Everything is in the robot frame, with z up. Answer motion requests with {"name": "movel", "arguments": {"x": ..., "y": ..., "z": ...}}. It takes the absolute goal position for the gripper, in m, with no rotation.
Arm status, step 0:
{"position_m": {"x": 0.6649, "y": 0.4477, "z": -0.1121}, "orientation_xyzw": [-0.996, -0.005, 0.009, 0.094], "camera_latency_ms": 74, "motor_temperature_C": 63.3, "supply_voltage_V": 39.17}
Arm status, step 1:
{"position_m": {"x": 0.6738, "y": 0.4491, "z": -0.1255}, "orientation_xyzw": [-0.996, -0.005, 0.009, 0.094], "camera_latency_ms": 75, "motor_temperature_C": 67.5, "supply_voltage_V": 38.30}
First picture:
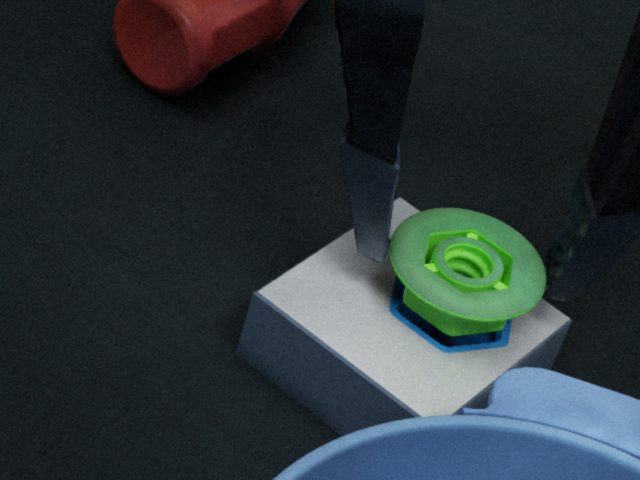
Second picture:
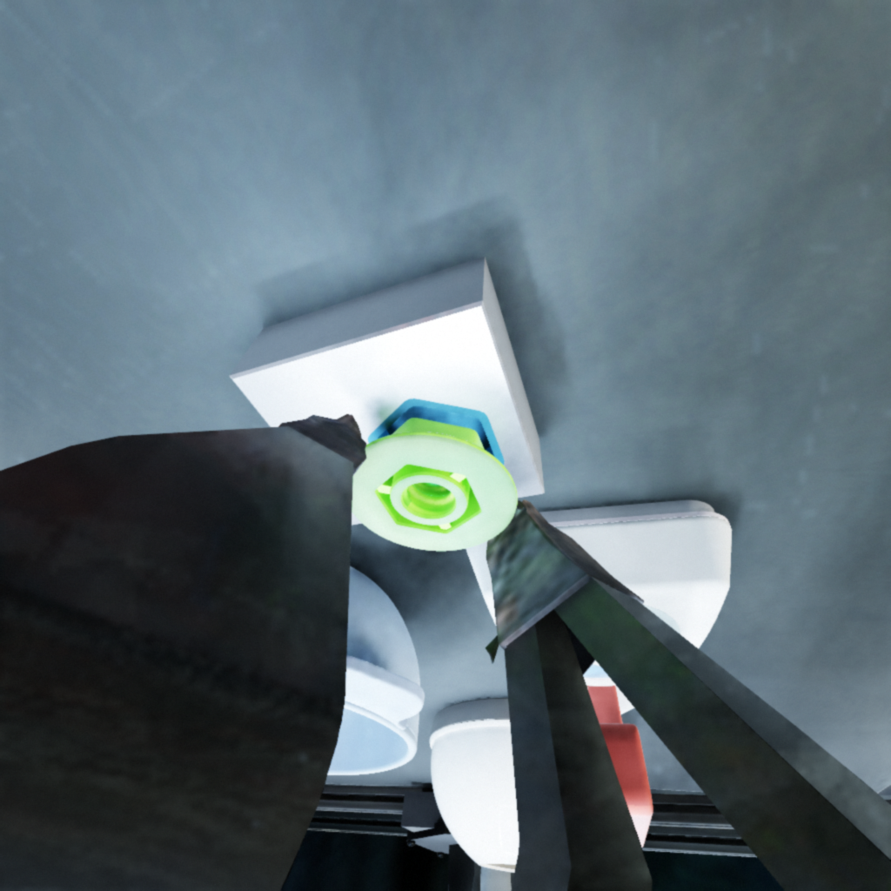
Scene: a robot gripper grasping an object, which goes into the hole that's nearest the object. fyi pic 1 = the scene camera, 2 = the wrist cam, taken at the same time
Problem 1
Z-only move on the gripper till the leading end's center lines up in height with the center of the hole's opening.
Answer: {"name": "movel", "arguments": {"x": 0.6738, "y": 0.4491, "z": -0.1284}}

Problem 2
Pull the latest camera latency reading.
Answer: 75 ms

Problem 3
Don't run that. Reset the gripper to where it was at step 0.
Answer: {"name": "movel", "arguments": {"x": 0.6649, "y": 0.4477, "z": -0.1121}}
